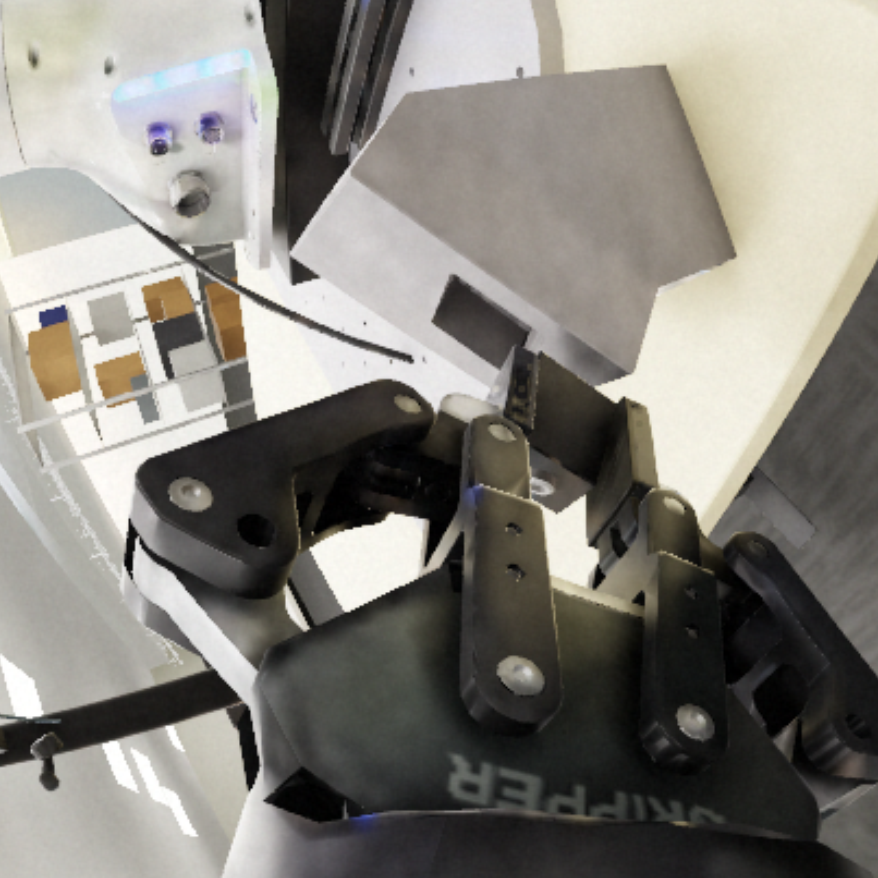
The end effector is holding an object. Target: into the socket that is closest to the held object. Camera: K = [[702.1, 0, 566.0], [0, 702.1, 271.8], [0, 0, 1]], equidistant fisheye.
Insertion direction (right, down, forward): [0.29, -0.76, 0.59]
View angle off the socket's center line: 61 degrees
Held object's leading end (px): [561, 397]

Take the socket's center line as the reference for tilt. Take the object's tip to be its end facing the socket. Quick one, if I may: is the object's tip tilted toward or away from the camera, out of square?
Away

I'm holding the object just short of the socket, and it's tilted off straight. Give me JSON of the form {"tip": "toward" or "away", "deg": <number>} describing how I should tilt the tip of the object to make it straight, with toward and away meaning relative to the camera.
{"tip": "toward", "deg": 7}
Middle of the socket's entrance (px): [483, 330]
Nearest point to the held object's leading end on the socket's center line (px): [470, 361]
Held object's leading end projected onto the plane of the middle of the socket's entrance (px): [573, 365]
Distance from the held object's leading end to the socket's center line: 0.026 m
